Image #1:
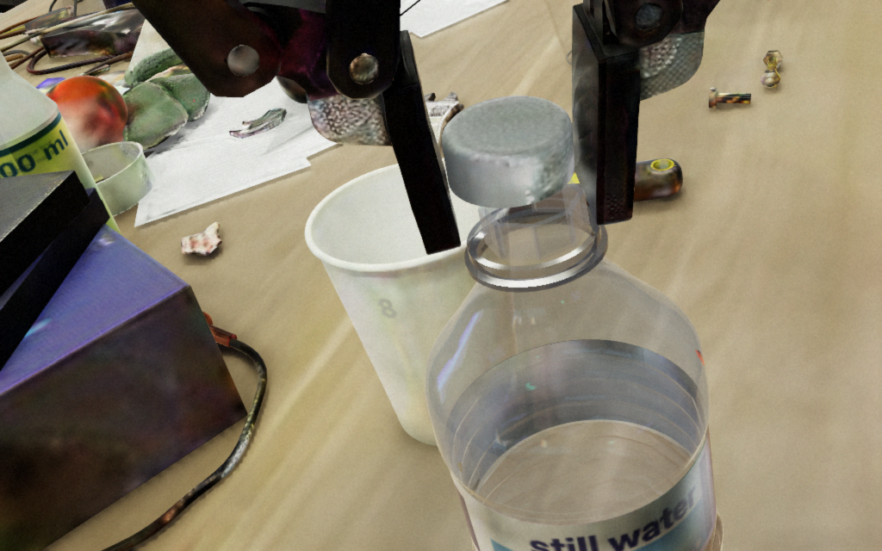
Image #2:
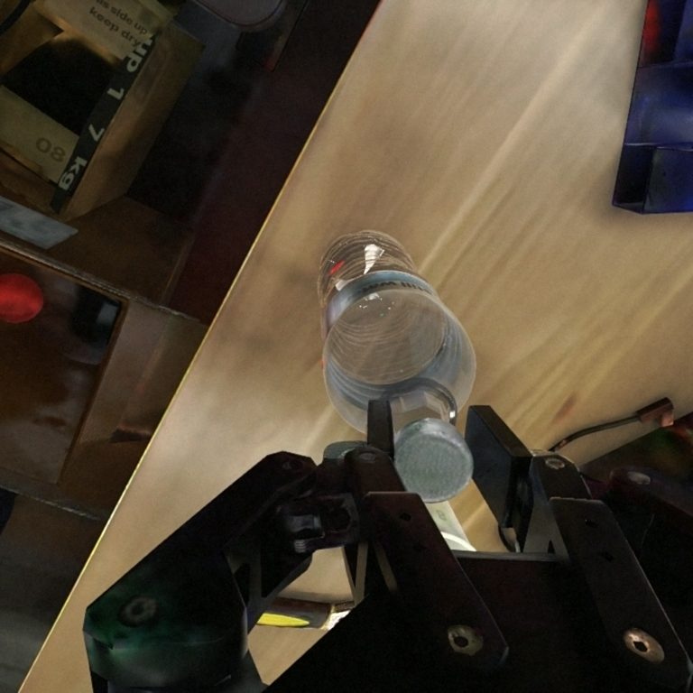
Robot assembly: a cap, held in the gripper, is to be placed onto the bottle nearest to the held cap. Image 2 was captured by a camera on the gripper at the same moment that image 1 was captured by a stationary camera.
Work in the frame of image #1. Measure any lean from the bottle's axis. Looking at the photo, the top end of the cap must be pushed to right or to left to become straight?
left
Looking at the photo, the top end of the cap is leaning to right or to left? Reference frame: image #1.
right
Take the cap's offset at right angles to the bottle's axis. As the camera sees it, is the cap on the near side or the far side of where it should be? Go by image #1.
the far side
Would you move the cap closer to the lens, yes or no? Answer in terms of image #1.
Yes
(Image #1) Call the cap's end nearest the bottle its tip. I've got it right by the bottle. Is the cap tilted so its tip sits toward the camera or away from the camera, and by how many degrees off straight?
Tip away from the camera, 4°
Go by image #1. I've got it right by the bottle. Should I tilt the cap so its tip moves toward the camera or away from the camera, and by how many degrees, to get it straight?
Tip toward the camera, 4°
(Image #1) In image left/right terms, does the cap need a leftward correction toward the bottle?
No
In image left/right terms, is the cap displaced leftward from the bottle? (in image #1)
Yes
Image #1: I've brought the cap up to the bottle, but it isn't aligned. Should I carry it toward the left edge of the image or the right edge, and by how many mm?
The right edge, 3 mm
